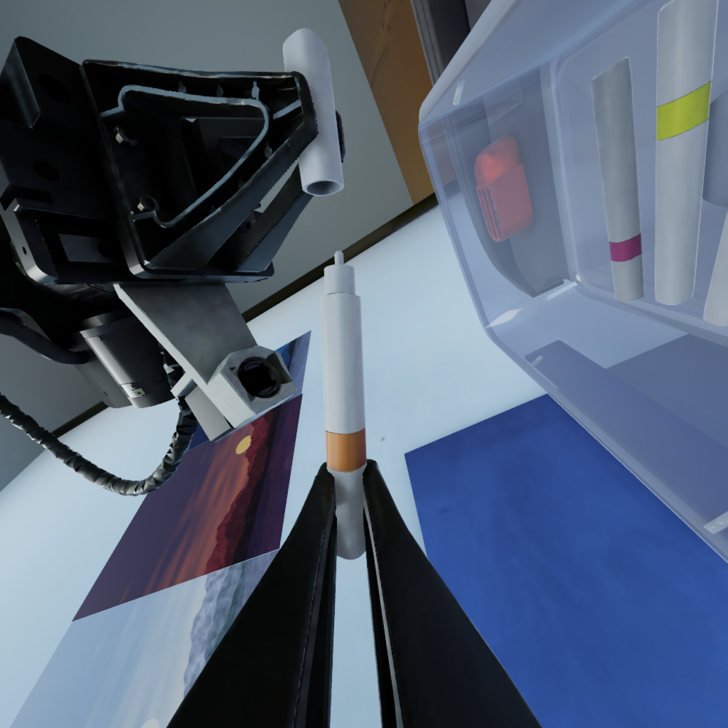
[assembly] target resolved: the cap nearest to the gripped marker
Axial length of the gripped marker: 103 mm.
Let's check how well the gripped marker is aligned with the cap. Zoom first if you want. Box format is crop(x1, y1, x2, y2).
crop(240, 120, 490, 370)
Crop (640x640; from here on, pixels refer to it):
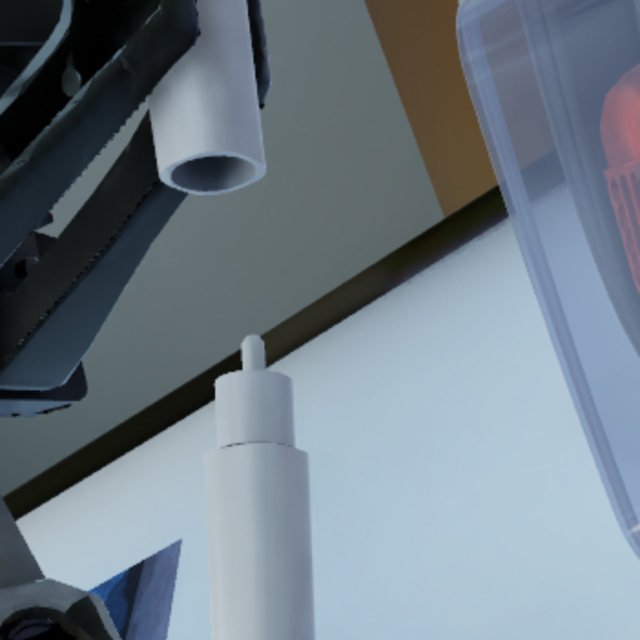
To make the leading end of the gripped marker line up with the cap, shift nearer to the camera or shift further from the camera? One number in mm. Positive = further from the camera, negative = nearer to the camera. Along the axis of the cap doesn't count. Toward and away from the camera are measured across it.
4.5
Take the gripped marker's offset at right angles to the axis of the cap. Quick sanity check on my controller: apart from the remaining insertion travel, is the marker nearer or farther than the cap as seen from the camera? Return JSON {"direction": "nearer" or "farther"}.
{"direction": "nearer"}
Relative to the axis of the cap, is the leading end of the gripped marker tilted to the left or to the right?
Right
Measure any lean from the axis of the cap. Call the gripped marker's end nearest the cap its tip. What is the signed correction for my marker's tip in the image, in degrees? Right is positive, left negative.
-5°
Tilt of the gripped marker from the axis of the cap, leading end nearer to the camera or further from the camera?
Further
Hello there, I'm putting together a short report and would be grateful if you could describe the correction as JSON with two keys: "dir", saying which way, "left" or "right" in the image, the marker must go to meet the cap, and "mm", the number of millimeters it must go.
{"dir": "left", "mm": 2.4}
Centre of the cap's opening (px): (213, 174)
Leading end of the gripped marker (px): (252, 335)
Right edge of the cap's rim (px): (256, 170)
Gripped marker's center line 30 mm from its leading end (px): (261, 564)
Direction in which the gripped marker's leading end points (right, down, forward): [-0.04, -1.00, -0.03]
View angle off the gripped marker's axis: 68 degrees
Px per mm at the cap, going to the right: 7.7
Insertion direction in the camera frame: [-0.11, -0.96, -0.25]
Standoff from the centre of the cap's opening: 20.5 mm
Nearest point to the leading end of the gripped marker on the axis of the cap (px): (235, 342)
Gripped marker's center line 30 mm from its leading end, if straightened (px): (281, 560)
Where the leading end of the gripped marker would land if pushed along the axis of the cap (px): (230, 157)
